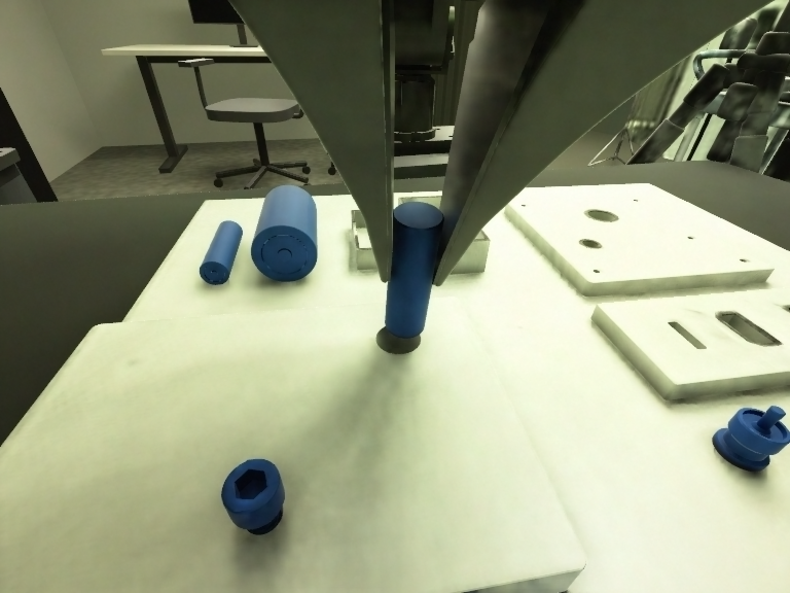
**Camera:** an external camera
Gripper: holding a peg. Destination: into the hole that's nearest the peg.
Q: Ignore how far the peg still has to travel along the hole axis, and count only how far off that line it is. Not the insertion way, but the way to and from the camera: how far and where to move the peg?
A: 4.0 mm closer to the camera
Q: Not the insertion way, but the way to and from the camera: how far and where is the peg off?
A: 4.0 mm too far from the camera
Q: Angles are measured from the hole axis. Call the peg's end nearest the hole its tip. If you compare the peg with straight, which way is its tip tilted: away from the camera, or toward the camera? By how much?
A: Away from the camera, 8 degrees
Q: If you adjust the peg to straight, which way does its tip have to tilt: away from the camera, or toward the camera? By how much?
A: Toward the camera, 8 degrees
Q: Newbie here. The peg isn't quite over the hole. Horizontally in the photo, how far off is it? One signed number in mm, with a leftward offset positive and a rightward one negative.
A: -2.3 mm
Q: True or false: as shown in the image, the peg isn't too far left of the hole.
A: True
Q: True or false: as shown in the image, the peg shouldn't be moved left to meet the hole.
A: False
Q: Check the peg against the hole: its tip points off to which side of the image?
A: Left
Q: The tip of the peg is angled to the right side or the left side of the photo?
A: It is angled to the left side.
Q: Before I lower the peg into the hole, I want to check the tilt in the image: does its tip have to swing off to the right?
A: Yes
